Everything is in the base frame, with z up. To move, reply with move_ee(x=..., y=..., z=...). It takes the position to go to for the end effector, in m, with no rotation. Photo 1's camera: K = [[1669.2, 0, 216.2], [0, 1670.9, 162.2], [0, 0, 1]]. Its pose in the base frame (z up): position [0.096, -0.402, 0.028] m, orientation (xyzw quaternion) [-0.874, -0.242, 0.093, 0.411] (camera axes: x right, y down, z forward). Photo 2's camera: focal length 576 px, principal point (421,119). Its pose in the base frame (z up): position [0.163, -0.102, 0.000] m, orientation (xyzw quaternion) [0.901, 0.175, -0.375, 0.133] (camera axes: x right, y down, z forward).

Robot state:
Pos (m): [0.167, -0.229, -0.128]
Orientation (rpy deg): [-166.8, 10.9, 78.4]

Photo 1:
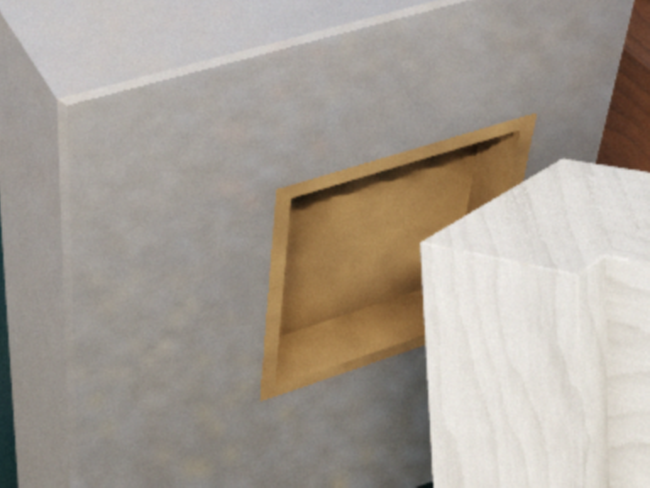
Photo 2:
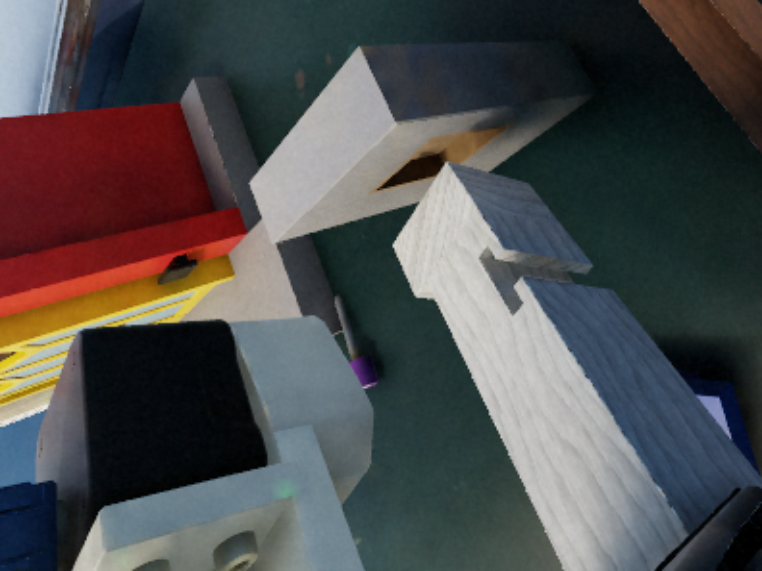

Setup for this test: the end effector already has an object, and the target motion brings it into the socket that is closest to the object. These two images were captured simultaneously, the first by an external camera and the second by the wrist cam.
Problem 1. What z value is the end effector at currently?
-0.128
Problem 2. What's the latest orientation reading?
[-166.8, 10.9, 78.4]
